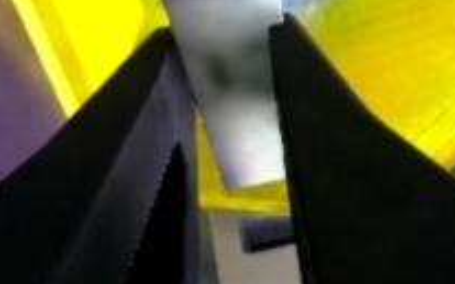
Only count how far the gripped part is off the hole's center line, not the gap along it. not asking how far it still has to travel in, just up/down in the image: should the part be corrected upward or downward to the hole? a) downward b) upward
a
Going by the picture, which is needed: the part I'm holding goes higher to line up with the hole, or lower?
lower
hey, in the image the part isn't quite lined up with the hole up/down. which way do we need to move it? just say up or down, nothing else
down
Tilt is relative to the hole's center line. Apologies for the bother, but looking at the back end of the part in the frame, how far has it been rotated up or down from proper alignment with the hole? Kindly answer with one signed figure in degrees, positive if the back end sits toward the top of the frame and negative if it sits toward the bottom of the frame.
+11°
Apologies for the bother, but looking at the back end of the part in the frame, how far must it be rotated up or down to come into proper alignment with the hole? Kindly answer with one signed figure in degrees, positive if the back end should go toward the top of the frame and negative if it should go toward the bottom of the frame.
-11°
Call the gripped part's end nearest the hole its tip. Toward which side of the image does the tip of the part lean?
Right
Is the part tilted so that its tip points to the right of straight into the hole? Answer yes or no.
yes
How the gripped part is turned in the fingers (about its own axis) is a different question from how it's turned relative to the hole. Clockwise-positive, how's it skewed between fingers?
-6°
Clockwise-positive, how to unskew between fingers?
+6°
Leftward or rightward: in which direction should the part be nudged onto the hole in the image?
Rightward
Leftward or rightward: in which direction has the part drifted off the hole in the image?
Leftward
